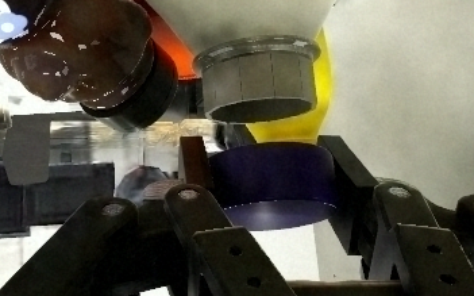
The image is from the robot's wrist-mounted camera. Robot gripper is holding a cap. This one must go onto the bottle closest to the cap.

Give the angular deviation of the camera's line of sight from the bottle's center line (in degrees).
77.4°
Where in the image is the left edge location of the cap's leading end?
[199, 169]
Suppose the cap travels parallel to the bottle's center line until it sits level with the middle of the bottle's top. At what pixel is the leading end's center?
[259, 114]
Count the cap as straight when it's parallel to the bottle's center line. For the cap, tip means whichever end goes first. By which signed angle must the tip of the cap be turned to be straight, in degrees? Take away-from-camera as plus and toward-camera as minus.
-12.1°
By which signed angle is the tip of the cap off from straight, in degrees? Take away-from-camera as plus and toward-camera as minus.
+12.1°
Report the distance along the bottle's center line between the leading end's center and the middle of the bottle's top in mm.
16 mm
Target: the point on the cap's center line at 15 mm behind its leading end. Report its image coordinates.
[269, 211]
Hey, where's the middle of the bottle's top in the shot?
[260, 112]
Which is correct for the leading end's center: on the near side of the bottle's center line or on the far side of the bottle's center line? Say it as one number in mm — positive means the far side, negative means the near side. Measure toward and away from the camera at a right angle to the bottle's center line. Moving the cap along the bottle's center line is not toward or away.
3
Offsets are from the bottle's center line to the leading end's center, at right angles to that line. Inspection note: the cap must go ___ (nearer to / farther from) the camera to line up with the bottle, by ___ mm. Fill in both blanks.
Nearer to, 3 mm
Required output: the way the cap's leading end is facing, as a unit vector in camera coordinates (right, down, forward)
[-0.02, -0.91, 0.42]
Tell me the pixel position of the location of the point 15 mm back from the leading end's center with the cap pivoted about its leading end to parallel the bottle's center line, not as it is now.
[269, 212]
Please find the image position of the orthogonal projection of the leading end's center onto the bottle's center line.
[265, 162]
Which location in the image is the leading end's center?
[264, 164]
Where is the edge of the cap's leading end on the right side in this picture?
[332, 158]
